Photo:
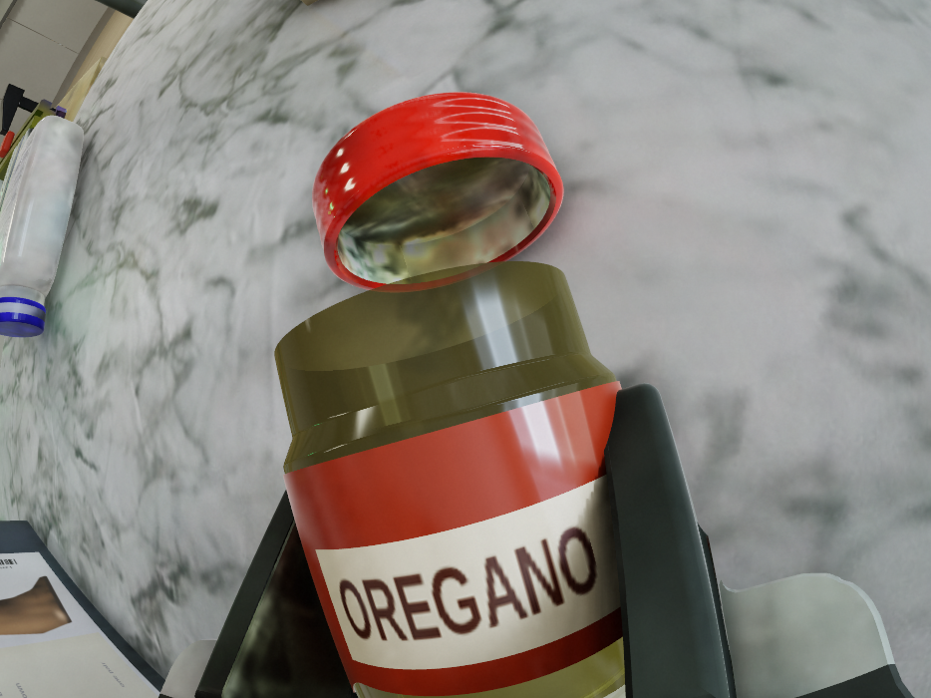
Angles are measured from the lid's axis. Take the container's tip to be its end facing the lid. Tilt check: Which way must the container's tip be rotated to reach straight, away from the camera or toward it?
The tip must be rotated 6° away from the camera.
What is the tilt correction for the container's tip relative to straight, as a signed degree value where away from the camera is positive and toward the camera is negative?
+6°
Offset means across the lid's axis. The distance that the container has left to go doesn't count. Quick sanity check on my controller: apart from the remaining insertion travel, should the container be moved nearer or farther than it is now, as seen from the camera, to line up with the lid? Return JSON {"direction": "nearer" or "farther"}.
{"direction": "farther"}
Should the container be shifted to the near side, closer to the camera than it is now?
No
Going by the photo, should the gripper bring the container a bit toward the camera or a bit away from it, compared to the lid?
A bit away from the camera, 13.7 mm.
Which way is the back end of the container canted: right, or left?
It's canted left.
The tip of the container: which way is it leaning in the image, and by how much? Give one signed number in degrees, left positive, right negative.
-2°
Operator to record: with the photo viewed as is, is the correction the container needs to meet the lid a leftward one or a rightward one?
Rightward
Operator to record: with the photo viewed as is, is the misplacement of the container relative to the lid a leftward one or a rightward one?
Leftward
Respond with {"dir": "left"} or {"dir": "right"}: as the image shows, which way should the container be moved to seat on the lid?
{"dir": "right"}
